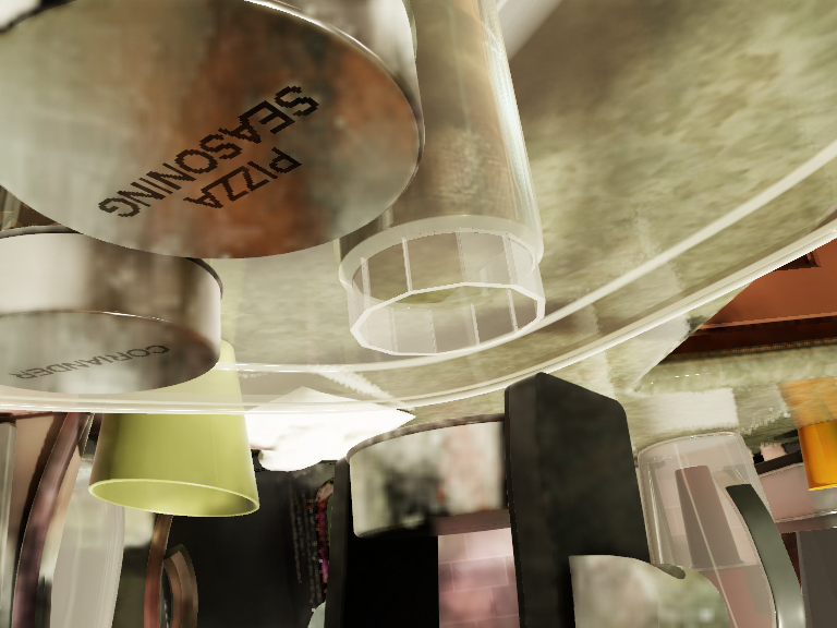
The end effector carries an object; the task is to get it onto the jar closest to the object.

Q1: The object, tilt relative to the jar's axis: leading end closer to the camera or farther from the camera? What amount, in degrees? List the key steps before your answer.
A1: Leading end at (468, 443)
10 mm back along its center line: (476, 499)
If it were straight, that would be at (476, 499)
The difference has a component of 0.1 px closer to the camera
At about 0.55 px/mm, that's 0.1 / 0.55 = 0.2 mm
Its tail end leans asin(0.2 / 10) = 1° that way, so its leading end points farther from the camera
Final answer: farther, 1 deg
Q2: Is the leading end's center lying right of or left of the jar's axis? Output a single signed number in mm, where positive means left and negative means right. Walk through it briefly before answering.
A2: Leading end at (468, 443), jar at (448, 324)
Gap along the axis ≈ 22.7 mm
Pushed straight on, it lands at (452, 327)
Its miss has a component of 2.8 px right
Scale that way ≈ 5.17 px/mm
Offset = 2.8 / 5.17 = 0.5 mm
Final answer: -0.5
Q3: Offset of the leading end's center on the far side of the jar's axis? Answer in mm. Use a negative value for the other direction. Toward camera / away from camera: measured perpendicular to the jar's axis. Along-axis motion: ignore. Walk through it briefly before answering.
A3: Leading end at (468, 443), jar at (448, 324)
Gap along the axis ≈ 22.7 mm
Pushed straight on, it lands at (452, 327)
Its miss has a component of 3.7 px farther from the camera
Scale that way ≈ 1.79 px/mm
Offset = 3.7 / 1.79 = 2.1 mm
Final answer: +2.1
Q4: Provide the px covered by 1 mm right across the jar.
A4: 5.2
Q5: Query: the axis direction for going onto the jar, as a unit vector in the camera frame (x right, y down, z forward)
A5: [-0.11, -0.92, 0.37]
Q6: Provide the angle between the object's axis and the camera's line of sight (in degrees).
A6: 79 deg
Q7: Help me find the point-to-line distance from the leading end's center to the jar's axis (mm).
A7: 2.1 mm
